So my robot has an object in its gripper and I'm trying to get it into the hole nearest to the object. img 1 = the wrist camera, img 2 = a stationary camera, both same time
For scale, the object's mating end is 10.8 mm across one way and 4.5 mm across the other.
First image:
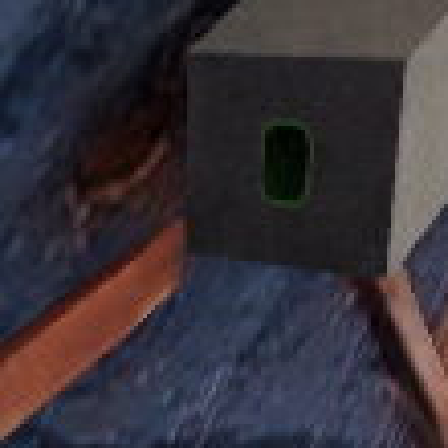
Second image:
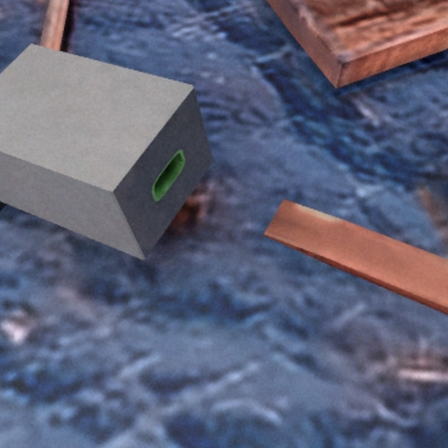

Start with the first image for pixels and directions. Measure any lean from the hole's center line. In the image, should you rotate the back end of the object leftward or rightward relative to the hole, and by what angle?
Rightward, 7°
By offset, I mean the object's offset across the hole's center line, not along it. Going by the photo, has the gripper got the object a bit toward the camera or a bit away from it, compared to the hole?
A bit away from the camera, 2.4 mm.
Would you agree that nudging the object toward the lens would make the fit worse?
No
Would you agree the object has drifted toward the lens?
No
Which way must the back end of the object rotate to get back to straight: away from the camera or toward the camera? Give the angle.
Toward the camera, 5°
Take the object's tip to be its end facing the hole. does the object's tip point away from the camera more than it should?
no
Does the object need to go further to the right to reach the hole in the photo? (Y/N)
Y
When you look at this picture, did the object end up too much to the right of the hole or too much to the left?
left
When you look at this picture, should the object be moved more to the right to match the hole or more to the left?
right
